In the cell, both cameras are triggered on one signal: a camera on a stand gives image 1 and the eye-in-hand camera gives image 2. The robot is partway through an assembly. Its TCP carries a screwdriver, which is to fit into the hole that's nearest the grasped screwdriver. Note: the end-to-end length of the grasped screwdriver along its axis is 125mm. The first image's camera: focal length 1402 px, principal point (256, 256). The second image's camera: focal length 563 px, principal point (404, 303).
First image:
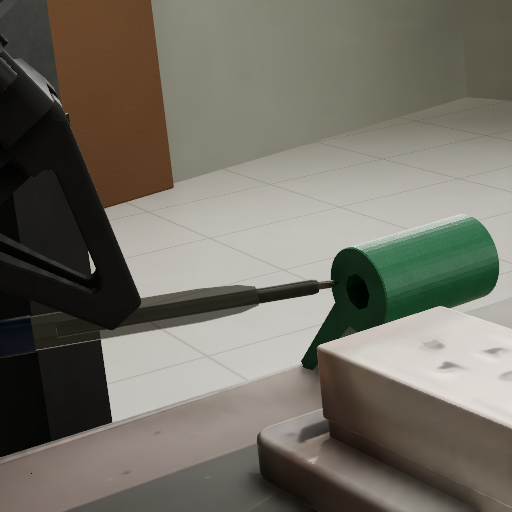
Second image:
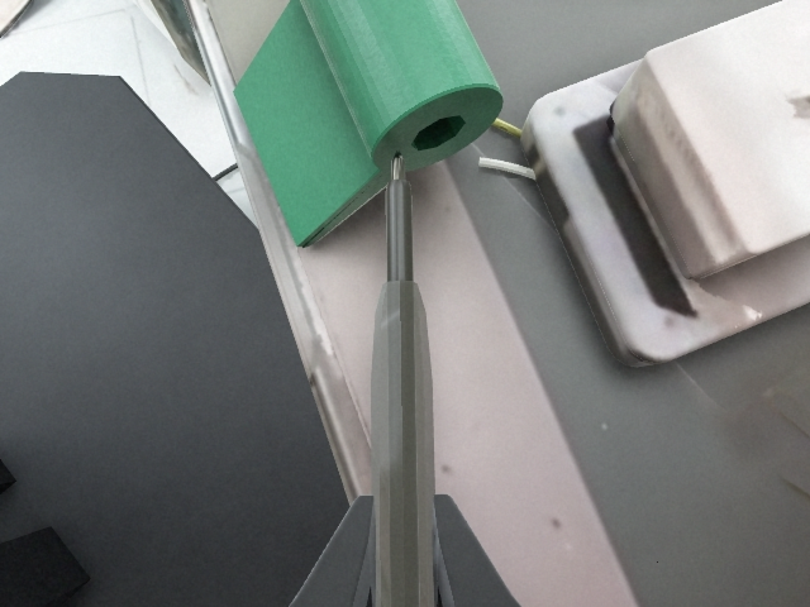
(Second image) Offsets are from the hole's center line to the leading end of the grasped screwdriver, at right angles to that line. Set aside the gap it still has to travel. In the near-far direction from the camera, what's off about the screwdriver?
It's too near the camera.
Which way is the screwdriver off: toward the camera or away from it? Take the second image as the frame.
Toward the camera, 3.7 mm.
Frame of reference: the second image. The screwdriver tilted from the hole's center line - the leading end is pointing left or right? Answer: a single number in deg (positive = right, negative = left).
+22
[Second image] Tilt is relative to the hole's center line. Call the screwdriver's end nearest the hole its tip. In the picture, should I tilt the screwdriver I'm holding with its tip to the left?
Yes
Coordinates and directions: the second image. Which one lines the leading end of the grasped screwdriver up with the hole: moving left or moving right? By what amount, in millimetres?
9.2 mm right
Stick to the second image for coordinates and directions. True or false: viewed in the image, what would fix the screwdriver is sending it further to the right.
True
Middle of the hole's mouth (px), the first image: (357, 291)
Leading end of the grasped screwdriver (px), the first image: (339, 282)
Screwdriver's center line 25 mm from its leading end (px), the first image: (270, 293)
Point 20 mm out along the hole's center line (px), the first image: (311, 306)
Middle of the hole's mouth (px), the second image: (438, 133)
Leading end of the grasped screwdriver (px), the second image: (398, 148)
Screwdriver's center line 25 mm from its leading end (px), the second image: (399, 260)
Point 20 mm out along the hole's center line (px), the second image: (476, 213)
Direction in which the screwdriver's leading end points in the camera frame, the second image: [-0.02, -0.98, 0.17]
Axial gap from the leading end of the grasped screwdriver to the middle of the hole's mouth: 0.4 mm
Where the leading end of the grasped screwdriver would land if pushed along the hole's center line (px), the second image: (397, 146)
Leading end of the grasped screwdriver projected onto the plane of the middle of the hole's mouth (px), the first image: (340, 282)
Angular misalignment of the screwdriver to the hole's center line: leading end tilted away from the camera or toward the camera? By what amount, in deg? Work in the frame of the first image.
21° toward
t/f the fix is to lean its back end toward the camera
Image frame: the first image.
true
